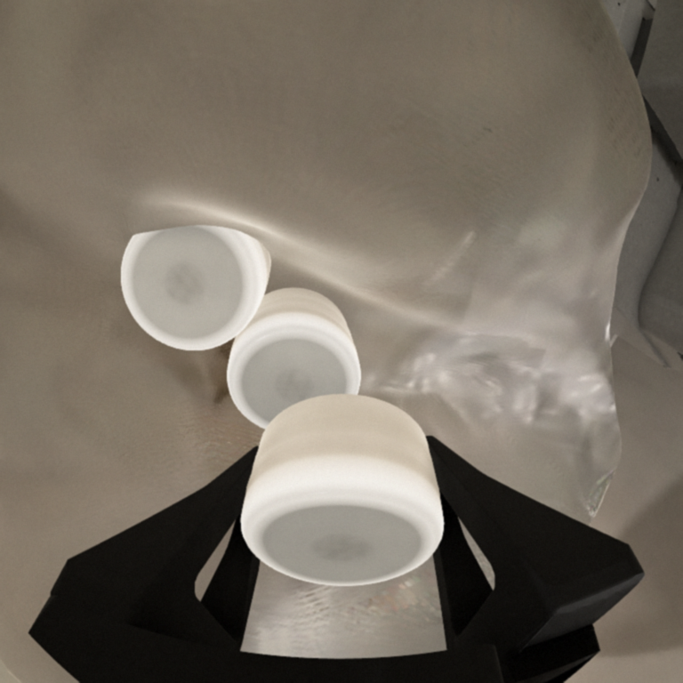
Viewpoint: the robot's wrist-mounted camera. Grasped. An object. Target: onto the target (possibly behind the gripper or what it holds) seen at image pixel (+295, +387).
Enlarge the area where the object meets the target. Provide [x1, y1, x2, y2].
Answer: [150, 220, 510, 580]
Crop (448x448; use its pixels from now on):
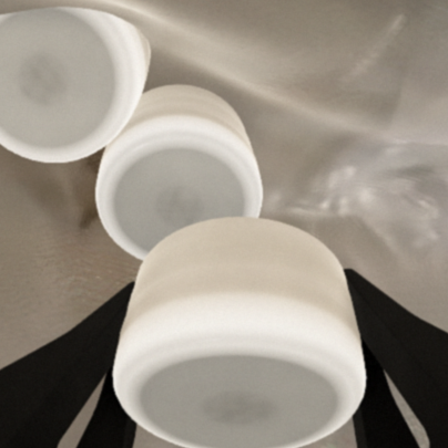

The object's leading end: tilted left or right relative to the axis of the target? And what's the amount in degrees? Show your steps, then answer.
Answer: Leading end at (241, 302)
30 mm back along its center line: (238, 404)
If it were straight, that would be at (262, 402)
The difference has a component of 23.5 px left
At about 4.93 px/mm, that's 23.5 / 4.93 = 4.8 mm
Its rear end leans asin(4.8 / 30) = 9° that way, so its leading end points right
Final answer: 9 degrees right

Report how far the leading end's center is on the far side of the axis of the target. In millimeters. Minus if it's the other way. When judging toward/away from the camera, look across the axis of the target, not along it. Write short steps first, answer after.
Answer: Leading end at (241, 302), target at (180, 208)
Gap along the axis ≈ 33.7 mm
Pushed straight on, it lands at (225, 226)
Its miss has a component of 23.5 px away from the camera
Scale that way ≈ 2.67 px/mm
Offset = 23.5 / 2.67 = 8.8 mm
Final answer: 8.8

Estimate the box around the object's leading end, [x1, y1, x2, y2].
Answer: [136, 216, 347, 363]

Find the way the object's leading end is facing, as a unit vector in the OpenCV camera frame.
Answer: [0.02, -0.44, 0.90]

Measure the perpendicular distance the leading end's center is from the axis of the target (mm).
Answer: 15.8
